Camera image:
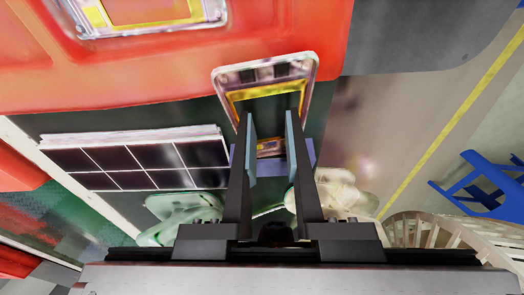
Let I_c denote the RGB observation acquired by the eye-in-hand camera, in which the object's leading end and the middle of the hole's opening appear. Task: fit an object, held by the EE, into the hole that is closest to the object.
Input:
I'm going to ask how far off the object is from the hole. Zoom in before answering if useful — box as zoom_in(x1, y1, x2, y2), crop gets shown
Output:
zoom_in(170, 30, 350, 210)
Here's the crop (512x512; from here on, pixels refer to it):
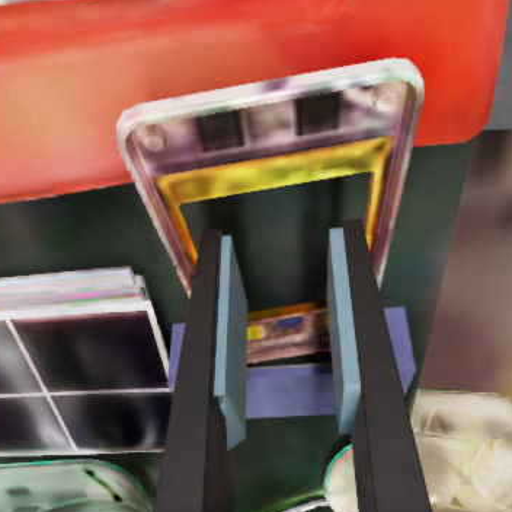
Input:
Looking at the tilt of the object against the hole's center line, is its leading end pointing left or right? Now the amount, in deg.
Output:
Left, 1°
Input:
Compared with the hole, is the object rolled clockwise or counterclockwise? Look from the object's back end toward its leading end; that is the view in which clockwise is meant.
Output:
Counterclockwise
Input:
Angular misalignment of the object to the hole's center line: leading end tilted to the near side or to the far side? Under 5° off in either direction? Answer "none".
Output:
none
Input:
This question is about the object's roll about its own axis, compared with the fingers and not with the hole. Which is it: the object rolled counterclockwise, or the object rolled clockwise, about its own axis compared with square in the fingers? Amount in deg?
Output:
Counterclockwise, 7°
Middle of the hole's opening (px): (287, 353)
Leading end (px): (293, 350)
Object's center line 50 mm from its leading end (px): (283, 263)
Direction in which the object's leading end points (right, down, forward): [0.11, 0.45, 0.89]
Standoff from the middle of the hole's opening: 1 mm
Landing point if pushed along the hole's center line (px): (293, 352)
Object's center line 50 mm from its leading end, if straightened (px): (278, 262)
